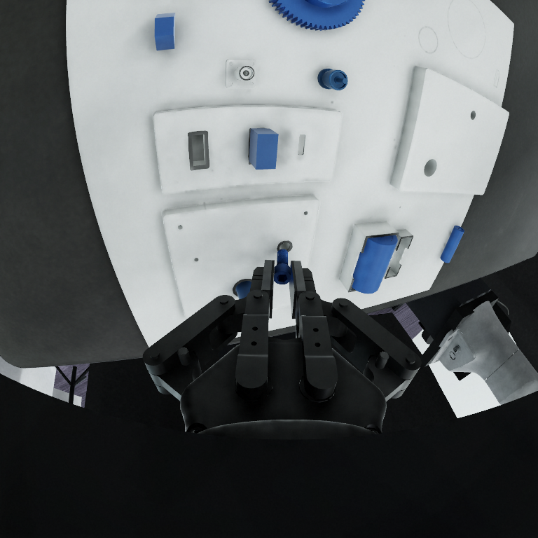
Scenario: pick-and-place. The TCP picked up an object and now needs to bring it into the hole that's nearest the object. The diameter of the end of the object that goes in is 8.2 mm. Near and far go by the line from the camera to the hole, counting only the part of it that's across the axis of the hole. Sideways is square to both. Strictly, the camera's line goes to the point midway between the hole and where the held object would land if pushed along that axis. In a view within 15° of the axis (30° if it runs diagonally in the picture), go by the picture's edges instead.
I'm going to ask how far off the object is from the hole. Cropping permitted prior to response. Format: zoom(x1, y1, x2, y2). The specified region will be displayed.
zoom(240, 230, 340, 330)
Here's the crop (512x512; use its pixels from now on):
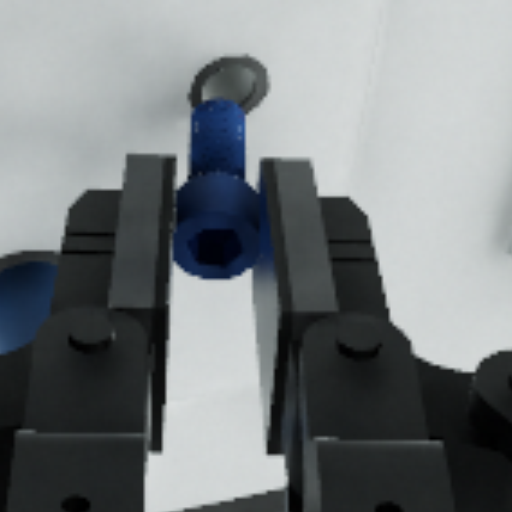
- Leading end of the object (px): (217, 117)
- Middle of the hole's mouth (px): (229, 89)
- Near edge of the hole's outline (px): (218, 69)
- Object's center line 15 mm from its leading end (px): (216, 182)
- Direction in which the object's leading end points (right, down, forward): [0.05, -0.65, 0.76]
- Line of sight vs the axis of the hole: 41 deg

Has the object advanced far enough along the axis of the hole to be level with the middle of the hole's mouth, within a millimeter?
No
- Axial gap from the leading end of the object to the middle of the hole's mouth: 5.6 mm
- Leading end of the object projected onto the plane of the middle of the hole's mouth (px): (205, 96)
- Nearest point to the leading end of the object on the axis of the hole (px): (241, 110)

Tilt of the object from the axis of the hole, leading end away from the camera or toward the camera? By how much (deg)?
Away, 9 deg

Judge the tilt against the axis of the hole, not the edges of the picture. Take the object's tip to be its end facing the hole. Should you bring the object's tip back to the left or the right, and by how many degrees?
The left, 18°

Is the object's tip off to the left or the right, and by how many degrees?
The right, 18°

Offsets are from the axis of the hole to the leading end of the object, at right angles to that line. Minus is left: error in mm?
-3.7 mm

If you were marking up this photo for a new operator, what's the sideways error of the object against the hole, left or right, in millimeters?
Left, 3.7 mm
